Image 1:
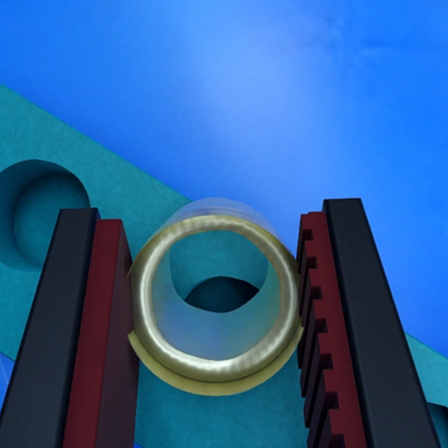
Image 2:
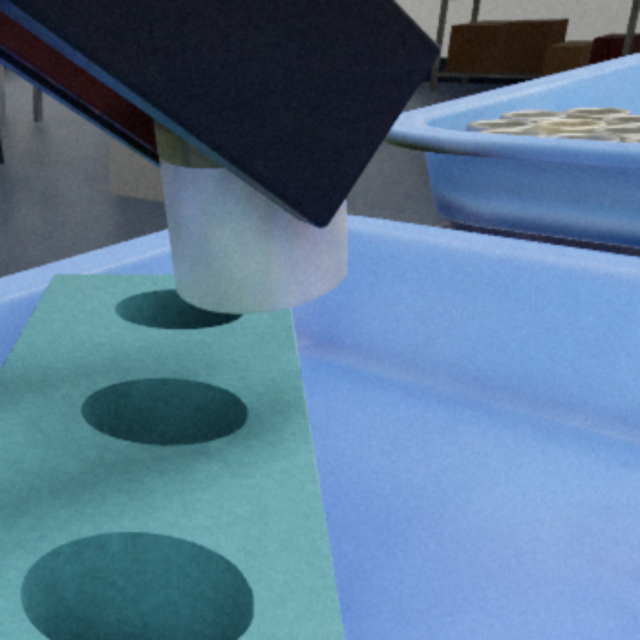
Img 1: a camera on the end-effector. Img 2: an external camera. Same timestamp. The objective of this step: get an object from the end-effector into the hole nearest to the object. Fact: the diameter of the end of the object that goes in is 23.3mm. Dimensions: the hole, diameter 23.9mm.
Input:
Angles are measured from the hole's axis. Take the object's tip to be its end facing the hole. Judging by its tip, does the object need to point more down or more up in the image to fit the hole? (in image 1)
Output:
down
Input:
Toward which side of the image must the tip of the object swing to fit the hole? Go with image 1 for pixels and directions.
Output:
Right
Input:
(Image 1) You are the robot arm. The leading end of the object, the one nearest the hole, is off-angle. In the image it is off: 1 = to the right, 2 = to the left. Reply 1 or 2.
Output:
2
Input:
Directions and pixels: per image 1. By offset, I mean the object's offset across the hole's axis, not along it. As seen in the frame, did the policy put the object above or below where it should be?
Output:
Above
